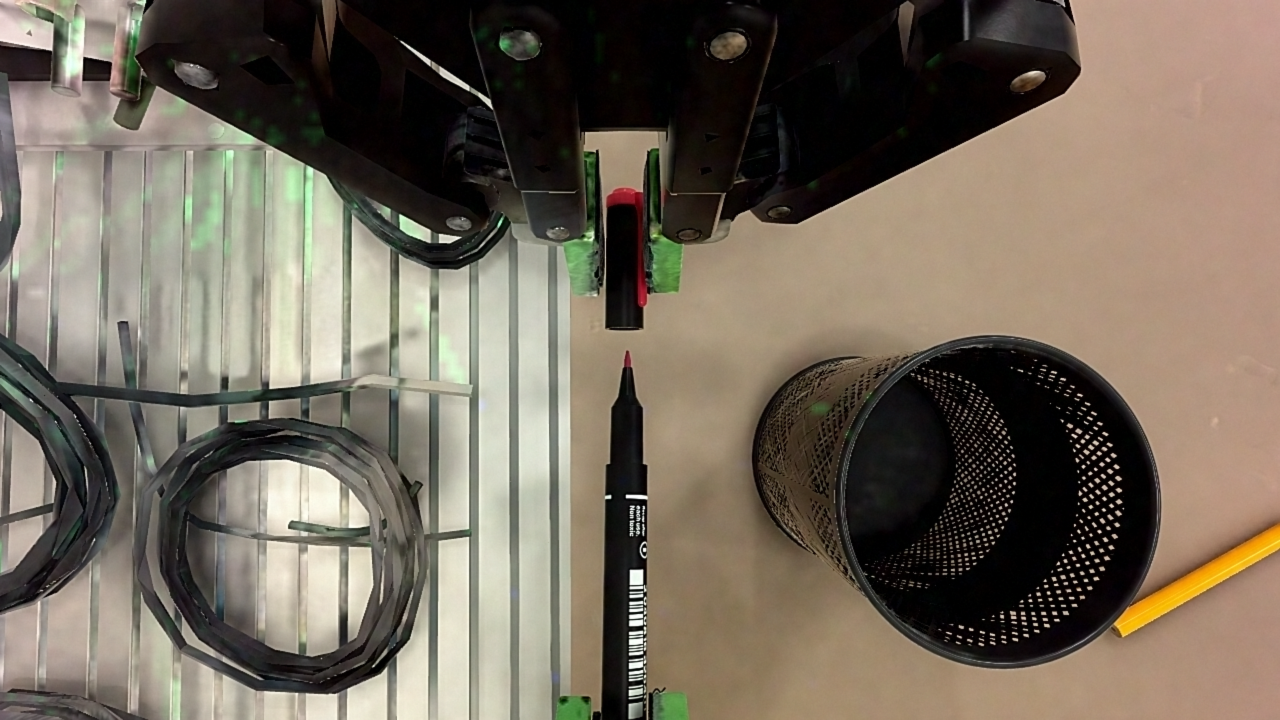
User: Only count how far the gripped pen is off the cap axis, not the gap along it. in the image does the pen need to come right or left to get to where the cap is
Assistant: left

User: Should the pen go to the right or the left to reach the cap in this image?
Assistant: The left

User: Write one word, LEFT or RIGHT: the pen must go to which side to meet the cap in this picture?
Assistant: LEFT

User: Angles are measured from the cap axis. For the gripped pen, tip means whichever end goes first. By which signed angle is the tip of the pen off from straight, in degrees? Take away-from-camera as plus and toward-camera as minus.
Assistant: +14°

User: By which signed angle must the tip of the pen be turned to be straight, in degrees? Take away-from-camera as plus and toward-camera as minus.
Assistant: -14°
